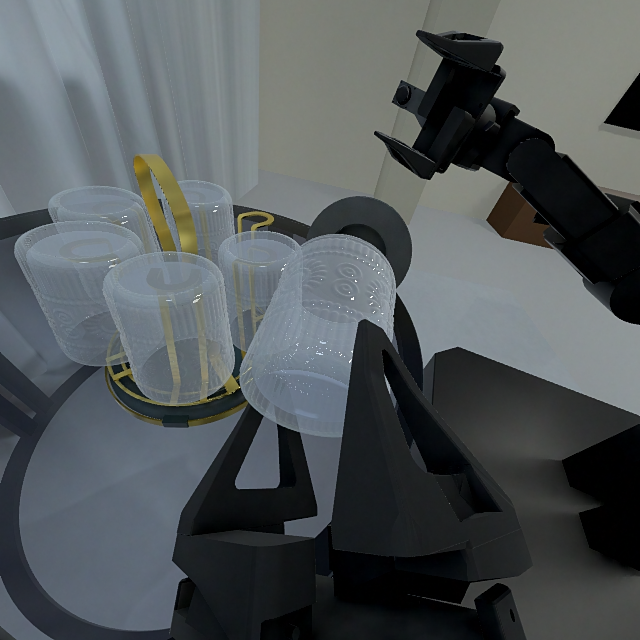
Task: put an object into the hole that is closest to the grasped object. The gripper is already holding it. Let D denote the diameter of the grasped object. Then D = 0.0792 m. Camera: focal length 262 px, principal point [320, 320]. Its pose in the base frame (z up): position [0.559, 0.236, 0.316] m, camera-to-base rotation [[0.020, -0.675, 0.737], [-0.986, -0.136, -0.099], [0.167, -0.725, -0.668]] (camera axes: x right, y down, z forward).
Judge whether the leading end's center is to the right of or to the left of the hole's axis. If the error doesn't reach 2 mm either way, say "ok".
Right
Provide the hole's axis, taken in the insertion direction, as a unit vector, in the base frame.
[0.92, -0.28, -0.27]
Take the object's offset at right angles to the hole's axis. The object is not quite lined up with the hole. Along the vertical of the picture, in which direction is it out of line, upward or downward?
Upward
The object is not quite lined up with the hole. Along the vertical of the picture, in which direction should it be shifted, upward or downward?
Downward
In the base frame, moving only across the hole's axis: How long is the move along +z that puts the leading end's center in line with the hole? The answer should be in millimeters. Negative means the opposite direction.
-13.5
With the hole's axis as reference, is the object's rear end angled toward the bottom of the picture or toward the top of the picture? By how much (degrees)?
19 deg down
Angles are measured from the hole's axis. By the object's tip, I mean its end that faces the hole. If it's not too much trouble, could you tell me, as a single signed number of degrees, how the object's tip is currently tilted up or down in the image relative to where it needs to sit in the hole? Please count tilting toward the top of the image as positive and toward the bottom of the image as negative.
+19°
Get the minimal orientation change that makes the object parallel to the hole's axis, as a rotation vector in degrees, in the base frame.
[3, 18, -7]
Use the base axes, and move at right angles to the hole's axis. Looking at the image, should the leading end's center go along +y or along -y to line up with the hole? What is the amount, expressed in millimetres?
8.1 mm +y
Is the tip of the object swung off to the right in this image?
No.
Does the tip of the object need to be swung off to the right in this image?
Yes.
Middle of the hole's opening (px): [355, 255]
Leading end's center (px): [338, 285]
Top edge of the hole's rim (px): [357, 223]
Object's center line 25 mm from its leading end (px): [333, 307]
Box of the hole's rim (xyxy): [326, 223, 386, 283]
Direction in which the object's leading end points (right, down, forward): [0.19, -0.68, 0.71]
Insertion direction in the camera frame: [0.24, -0.39, 0.89]
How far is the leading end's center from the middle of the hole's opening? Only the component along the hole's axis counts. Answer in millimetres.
Can't tell exactly when looking along the axis: probably 169 to 208 mm. A side view would help.
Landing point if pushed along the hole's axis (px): [363, 246]
